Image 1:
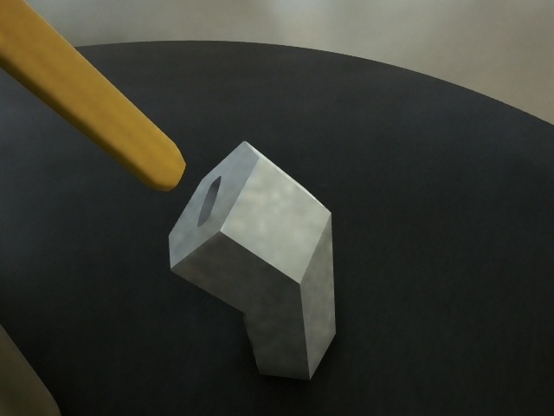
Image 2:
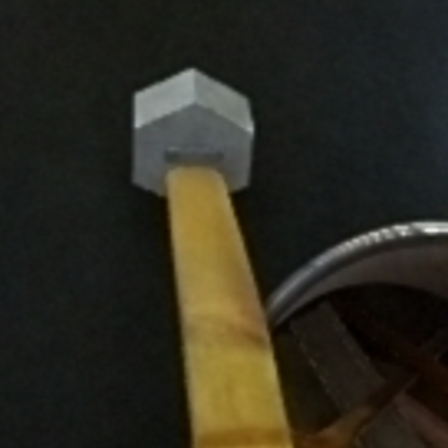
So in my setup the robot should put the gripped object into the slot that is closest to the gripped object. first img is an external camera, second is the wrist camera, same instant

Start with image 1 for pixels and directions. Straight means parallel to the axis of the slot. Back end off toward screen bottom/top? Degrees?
Toward screen top, 5°

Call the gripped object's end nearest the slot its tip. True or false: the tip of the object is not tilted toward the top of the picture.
True

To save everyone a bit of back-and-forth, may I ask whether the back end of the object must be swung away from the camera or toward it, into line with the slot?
Away
